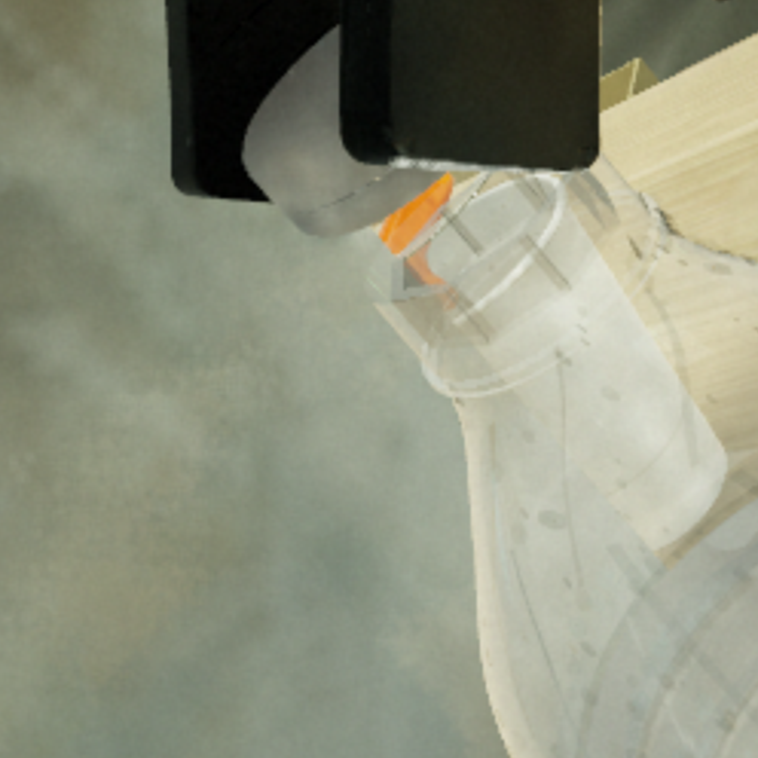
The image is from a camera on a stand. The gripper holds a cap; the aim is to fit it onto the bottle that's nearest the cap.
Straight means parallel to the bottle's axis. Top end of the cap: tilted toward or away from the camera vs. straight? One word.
toward

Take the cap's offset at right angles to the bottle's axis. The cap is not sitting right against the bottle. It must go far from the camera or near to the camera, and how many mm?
Near to the camera, by 8.5 mm.

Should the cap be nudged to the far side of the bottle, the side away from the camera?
No

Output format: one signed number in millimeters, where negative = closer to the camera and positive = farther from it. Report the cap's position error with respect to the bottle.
8.5
